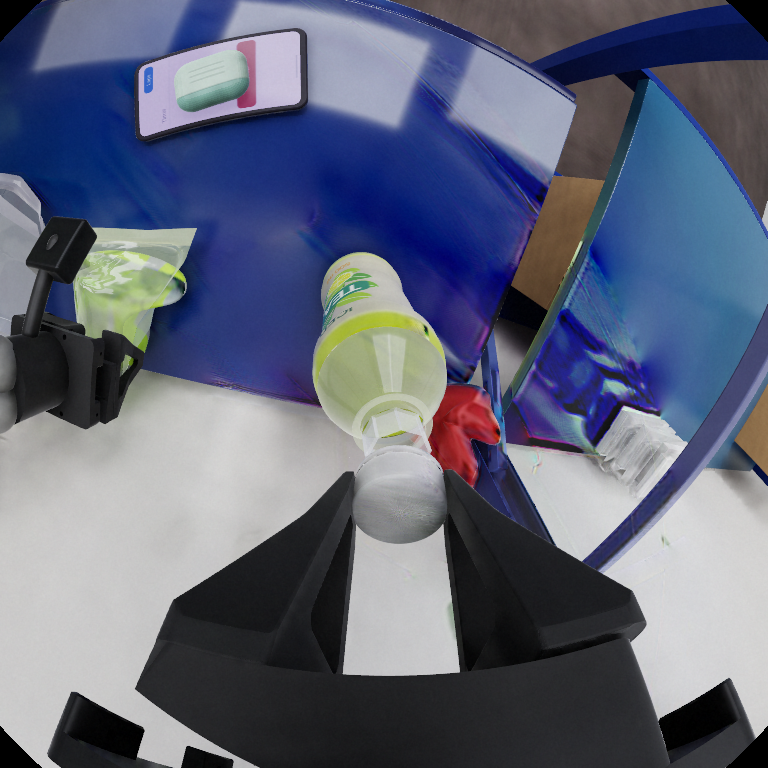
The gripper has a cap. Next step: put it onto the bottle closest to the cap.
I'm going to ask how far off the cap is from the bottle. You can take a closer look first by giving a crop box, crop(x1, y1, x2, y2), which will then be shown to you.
crop(300, 390, 450, 540)
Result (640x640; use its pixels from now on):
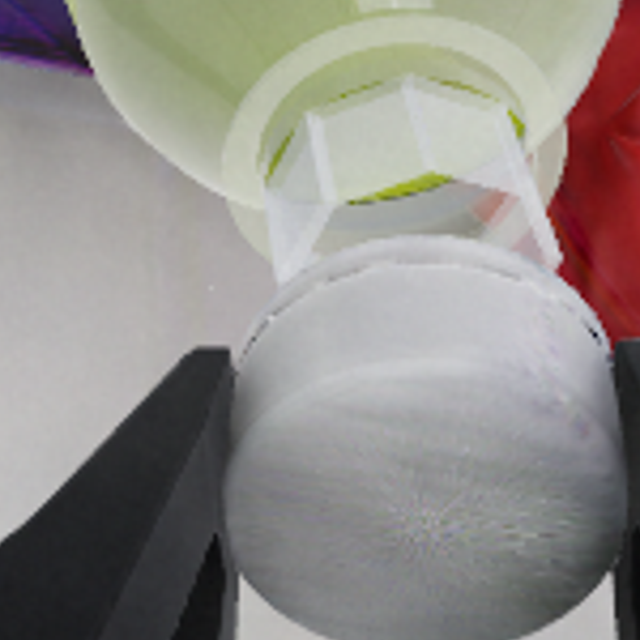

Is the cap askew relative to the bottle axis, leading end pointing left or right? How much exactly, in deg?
Right, 7.9°

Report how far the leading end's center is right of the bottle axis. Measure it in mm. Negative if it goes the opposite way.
-2.3

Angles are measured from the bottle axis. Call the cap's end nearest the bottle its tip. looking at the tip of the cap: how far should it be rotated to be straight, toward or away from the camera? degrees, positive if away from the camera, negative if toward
-11.5°

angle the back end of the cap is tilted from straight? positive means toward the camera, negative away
+11.5°

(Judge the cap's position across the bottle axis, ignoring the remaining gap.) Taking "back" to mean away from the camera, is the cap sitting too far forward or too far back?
too far back

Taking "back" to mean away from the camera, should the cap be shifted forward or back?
forward
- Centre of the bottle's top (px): (423,270)
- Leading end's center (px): (424,394)
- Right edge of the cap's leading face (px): (613,362)
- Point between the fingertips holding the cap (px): (423,405)
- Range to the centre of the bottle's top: 12.9 cm
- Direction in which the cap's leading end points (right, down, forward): [0.03, -0.38, 0.92]
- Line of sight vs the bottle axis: 44.6°
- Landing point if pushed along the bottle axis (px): (402,300)
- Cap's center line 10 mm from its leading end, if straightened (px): (447,489)
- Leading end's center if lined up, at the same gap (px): (447,364)
